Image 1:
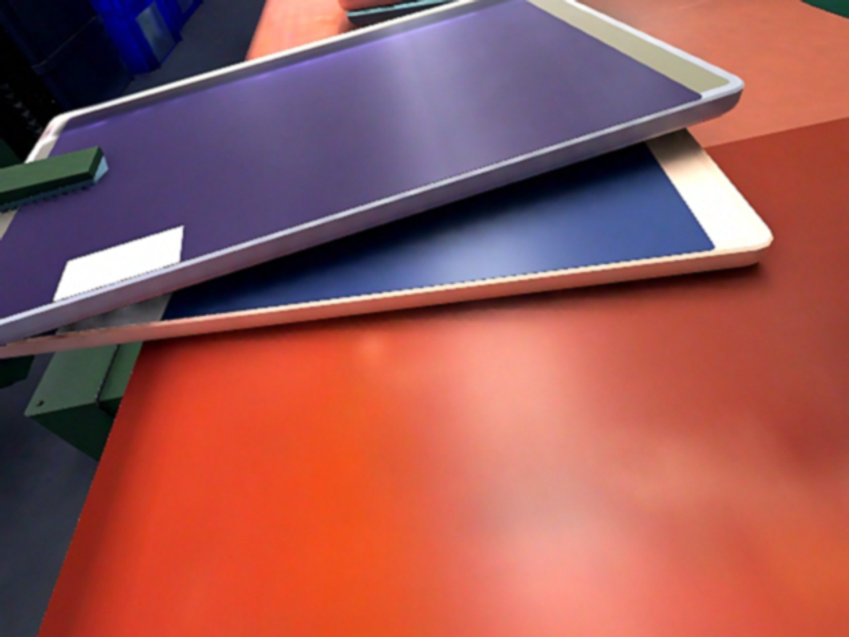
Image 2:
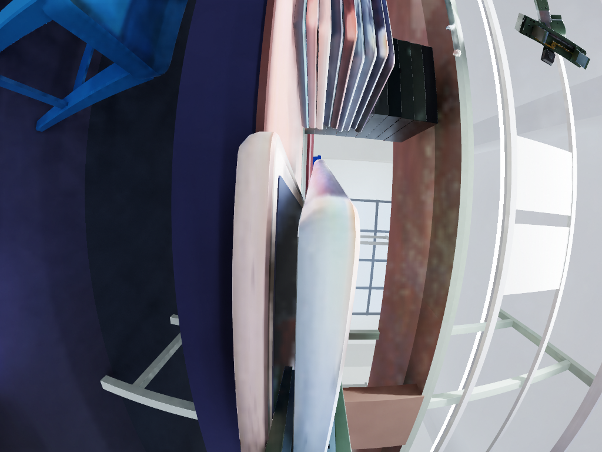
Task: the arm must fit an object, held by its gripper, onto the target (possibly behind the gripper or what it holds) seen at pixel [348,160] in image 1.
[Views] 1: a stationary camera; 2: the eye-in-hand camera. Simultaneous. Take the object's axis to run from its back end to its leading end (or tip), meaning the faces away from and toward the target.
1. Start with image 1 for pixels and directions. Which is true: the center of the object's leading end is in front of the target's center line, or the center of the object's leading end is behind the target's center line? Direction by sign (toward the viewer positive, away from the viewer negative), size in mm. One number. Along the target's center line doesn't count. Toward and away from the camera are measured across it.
-18.0

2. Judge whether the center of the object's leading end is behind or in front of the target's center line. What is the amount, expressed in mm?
Behind, 18.0 mm

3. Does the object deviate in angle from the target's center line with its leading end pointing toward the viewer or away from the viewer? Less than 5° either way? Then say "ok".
ok

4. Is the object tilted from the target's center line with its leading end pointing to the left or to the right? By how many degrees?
Right, 0.5°

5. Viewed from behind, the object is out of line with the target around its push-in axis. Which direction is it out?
Counterclockwise

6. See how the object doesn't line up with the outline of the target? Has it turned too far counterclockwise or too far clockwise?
counterclockwise

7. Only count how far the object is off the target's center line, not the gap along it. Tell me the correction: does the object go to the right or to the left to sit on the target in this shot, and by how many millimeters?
To the right, 3.6 millimeters

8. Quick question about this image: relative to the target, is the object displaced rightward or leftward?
It's displaced leftward.
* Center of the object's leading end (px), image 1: (329, 127)
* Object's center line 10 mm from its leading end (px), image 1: (322, 106)
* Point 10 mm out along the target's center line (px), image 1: (342, 141)
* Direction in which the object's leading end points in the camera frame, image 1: [0.16, 0.66, 0.74]
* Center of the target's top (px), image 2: (295, 300)
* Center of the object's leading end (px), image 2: (307, 283)
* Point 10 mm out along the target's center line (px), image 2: (307, 300)
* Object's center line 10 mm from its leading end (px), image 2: (320, 283)
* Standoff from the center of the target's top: 9.5 mm
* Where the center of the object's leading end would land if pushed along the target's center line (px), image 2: (295, 282)
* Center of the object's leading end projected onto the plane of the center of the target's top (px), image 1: (335, 145)

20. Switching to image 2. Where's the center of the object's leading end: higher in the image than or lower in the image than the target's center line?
Higher

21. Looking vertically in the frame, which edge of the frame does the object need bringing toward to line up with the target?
The bottom edge
